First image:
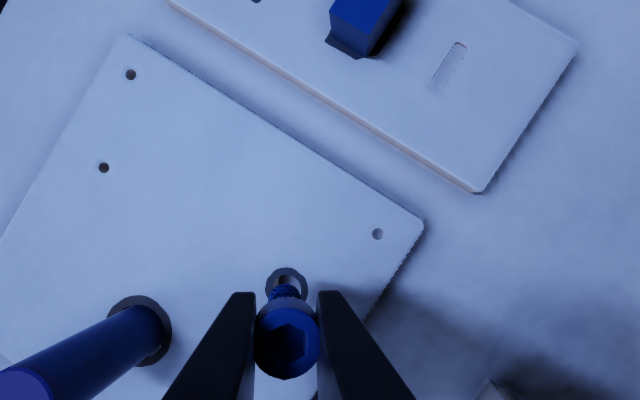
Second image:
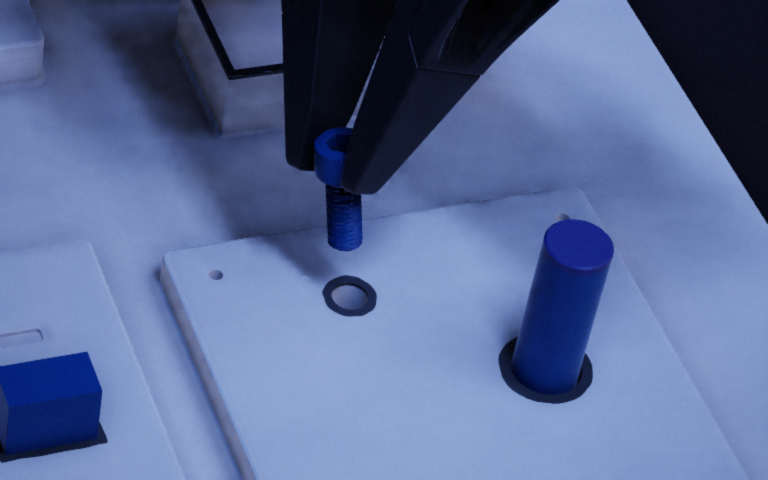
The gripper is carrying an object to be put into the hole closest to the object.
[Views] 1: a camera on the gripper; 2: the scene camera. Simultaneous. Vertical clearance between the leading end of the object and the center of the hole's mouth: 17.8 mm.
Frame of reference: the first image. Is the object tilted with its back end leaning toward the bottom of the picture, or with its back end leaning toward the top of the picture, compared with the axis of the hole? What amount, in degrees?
up, 0.3°
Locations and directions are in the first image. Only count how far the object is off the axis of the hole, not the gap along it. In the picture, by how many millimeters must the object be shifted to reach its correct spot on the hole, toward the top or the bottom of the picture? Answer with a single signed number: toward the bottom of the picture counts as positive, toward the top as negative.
+2 mm
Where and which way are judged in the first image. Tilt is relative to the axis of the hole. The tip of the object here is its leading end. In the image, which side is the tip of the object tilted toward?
Left
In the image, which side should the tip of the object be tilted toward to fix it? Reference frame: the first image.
Right
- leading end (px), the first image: [284, 299]
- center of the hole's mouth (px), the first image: [286, 289]
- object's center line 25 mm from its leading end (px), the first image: [286, 337]
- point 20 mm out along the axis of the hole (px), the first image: [271, 310]
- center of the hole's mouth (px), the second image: [350, 296]
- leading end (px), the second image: [345, 241]
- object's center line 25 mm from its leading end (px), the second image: [342, 154]
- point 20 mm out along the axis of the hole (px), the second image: [361, 236]
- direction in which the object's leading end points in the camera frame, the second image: [0.02, 0.79, 0.62]
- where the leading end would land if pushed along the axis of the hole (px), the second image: [335, 294]
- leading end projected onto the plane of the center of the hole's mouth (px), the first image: [295, 282]
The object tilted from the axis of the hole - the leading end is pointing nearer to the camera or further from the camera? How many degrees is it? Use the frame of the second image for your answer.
nearer, 5.5°
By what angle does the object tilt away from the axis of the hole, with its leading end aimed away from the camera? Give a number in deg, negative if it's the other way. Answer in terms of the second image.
-5.5
